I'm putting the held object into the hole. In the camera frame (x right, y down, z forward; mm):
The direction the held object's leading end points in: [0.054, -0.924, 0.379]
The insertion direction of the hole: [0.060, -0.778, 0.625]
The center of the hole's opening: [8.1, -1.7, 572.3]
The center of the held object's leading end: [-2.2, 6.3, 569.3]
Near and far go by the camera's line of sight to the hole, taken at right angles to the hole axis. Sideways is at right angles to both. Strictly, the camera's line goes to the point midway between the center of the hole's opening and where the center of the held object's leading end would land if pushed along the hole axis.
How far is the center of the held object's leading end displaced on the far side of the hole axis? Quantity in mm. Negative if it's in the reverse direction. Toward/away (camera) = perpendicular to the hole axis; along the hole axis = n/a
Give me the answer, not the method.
3.1
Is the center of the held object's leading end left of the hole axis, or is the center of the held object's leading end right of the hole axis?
left
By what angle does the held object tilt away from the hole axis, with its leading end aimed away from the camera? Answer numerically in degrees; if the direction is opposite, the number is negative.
-16
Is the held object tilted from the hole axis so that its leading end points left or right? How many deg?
left, 1°
